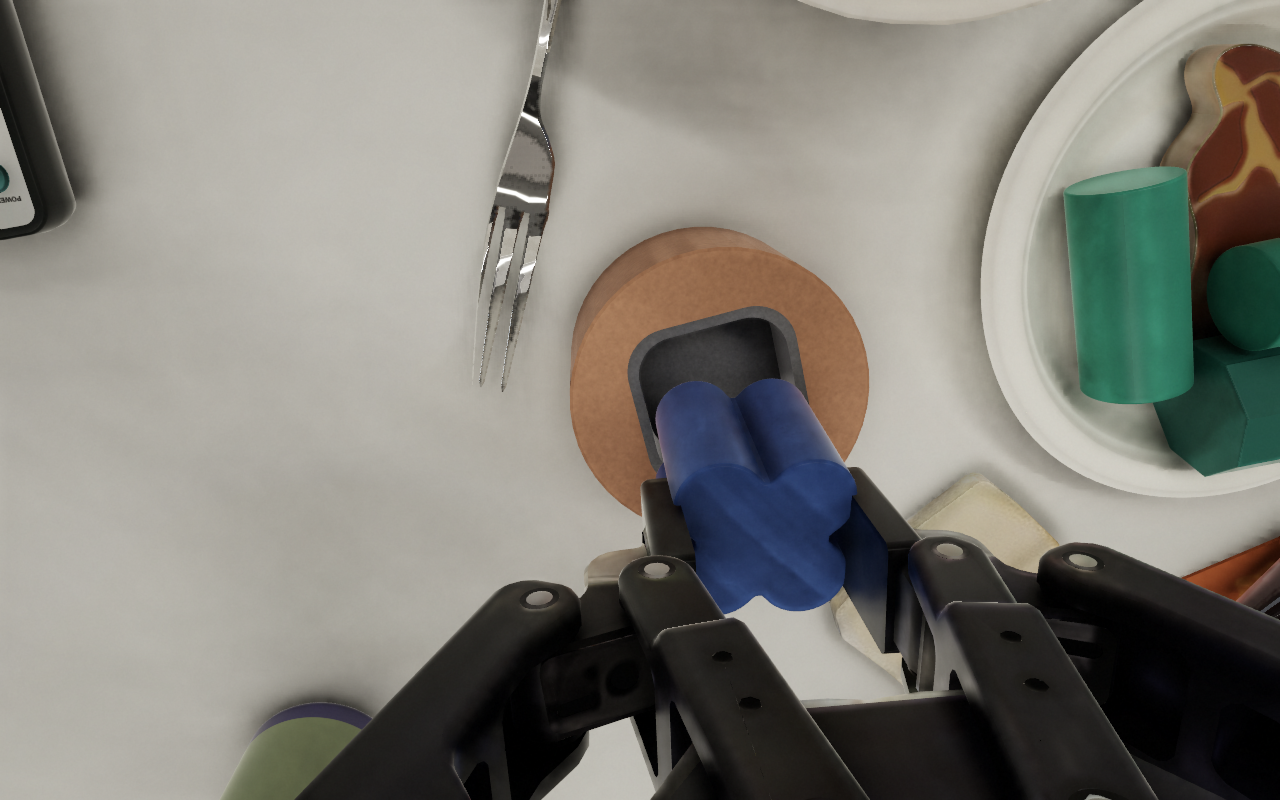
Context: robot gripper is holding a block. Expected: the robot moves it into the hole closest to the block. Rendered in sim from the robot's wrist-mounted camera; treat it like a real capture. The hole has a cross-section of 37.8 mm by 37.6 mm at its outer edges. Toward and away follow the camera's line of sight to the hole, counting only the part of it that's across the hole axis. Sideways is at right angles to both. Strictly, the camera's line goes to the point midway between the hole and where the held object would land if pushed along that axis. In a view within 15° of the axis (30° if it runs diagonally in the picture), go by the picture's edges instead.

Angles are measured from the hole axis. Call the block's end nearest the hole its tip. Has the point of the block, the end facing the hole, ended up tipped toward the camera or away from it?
Toward the camera

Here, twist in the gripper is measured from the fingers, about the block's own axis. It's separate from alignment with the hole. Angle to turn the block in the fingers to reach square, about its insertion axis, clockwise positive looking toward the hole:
-1.8°

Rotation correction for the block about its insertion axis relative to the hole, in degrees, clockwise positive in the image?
-13.6

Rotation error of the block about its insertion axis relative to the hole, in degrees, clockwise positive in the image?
+13.6

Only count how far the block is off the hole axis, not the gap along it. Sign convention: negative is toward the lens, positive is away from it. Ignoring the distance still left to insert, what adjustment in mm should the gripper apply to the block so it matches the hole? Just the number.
-7.7
